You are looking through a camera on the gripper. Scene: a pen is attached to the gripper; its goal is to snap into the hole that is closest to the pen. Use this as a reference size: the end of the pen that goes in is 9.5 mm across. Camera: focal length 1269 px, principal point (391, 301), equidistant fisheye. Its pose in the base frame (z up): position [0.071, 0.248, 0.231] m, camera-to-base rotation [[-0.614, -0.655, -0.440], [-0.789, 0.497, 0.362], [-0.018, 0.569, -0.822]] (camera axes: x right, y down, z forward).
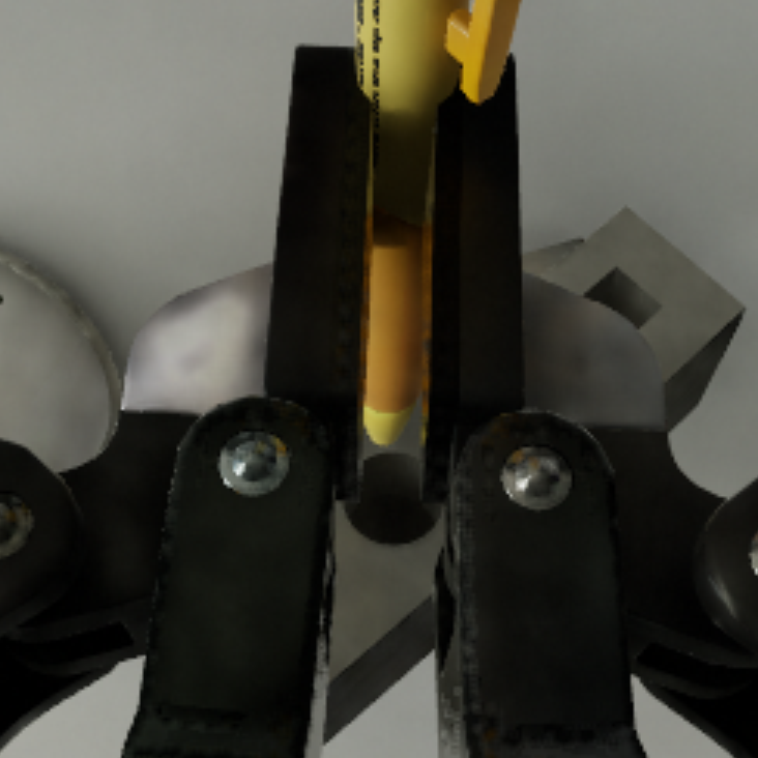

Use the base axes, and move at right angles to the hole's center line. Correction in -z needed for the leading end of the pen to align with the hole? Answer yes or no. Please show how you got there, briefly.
Move right ≈ 1.7 mm, along [-0.64, -0.77, 0.01]
Move away from the camera ≈ -4.5 mm, along [0.30, -0.27, -0.91]
z: 1.7 × 0.01 + -4.5 × -0.91 = 4.1 mm
Answer: no
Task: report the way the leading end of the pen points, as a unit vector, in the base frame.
[-0.70, 0.59, -0.40]
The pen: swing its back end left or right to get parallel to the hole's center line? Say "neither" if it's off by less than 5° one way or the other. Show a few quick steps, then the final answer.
Leading end at (384, 432)
50 mm back along its center line: (397, 231)
If it were straight, that would be at (392, 232)
The difference has a component of 5.2 px right
At about 9.32 px/mm, that's 5.2 / 9.32 = 0.6 mm
Its back end leans asin(0.6 / 50) = 1° that way, so its leading end points left
Answer: neither
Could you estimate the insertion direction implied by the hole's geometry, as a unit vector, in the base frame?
[-0.70, 0.58, -0.41]
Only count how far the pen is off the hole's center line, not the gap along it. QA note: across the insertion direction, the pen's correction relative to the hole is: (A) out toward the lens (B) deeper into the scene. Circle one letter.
A
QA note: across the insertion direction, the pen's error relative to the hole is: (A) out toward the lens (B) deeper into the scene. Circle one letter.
B
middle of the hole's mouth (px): (393, 497)
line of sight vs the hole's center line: 22°
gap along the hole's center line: 13.0 mm
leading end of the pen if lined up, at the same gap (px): (395, 462)
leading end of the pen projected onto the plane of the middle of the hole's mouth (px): (383, 469)
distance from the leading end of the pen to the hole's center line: 4.9 mm
